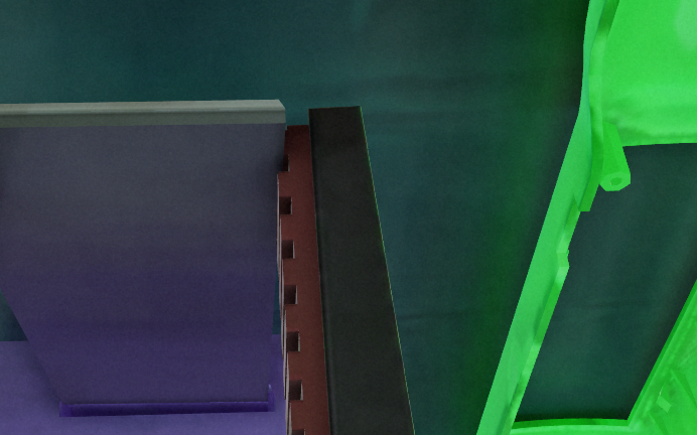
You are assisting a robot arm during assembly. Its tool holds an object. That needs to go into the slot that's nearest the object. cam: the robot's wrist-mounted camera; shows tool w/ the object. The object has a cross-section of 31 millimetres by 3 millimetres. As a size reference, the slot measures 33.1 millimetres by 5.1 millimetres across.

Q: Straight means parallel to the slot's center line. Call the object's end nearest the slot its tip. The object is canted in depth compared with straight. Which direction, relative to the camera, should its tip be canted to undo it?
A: Toward the camera

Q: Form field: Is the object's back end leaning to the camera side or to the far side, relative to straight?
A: The back end leans 4° to the camera side.

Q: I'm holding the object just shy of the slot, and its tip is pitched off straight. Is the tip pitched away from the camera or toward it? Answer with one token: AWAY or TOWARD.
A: AWAY

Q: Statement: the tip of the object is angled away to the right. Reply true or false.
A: true

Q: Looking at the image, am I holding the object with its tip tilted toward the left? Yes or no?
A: No

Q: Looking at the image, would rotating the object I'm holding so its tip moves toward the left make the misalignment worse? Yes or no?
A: No
